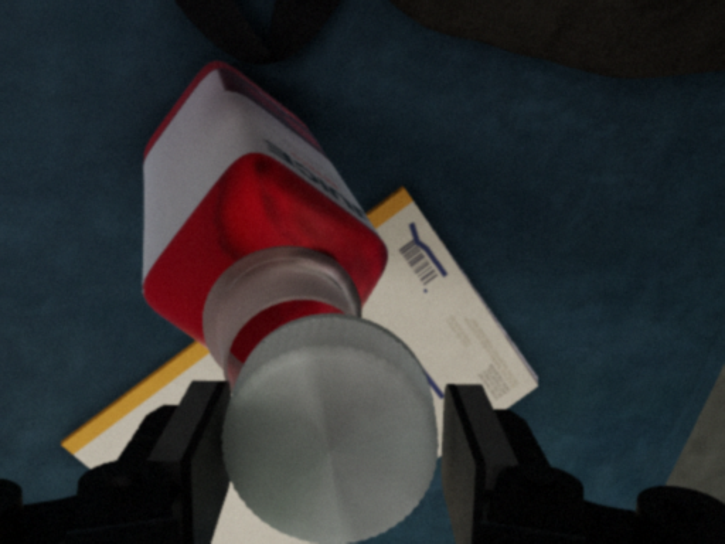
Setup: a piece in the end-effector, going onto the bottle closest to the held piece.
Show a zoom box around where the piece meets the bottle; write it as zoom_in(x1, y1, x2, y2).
zoom_in(90, 114, 520, 544)
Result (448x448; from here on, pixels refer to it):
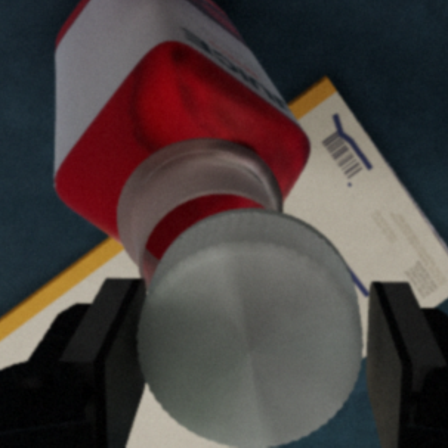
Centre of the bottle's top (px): (216, 258)
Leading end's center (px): (253, 306)
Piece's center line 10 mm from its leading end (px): (252, 329)
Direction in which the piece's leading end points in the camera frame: [-0.01, -0.25, 0.97]
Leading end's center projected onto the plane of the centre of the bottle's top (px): (230, 245)
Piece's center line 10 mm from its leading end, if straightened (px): (265, 337)

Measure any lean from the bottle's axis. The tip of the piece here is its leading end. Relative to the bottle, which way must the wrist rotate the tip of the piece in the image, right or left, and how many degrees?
Left, 10 degrees

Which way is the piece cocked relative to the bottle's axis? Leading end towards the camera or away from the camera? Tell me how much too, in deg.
Away, 15 degrees

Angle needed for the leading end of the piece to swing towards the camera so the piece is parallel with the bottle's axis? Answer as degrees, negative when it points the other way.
15

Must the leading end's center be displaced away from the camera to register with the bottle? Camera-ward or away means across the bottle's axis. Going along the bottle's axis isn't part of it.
Yes
